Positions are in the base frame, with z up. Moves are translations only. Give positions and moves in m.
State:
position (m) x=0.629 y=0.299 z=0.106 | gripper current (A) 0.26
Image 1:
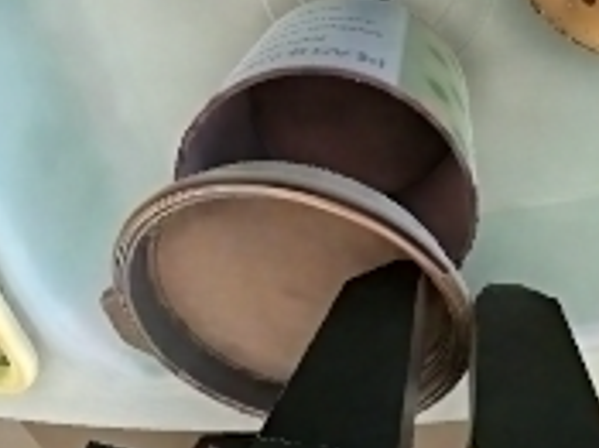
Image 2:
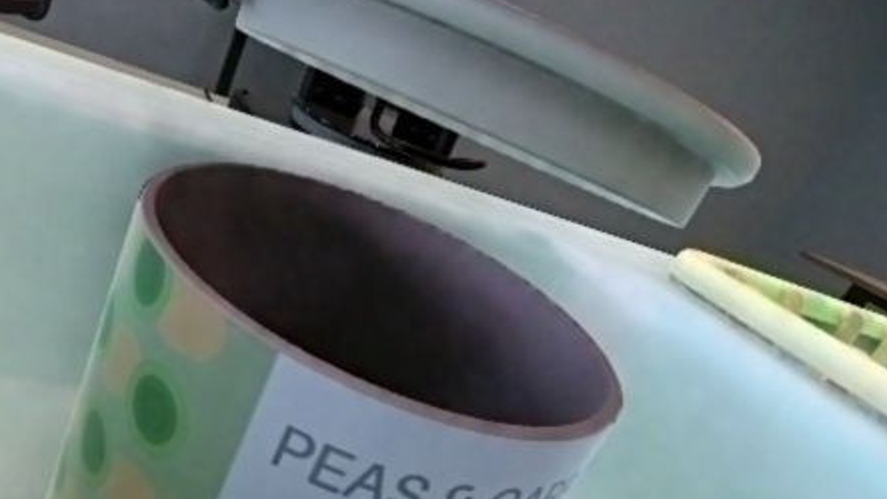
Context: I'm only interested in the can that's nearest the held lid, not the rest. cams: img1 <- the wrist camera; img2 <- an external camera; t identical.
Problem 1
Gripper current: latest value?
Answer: 0.26 A
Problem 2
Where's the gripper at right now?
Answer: x=0.629 y=0.299 z=0.106
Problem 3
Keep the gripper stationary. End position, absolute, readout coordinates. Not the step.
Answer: x=0.629 y=0.299 z=0.106
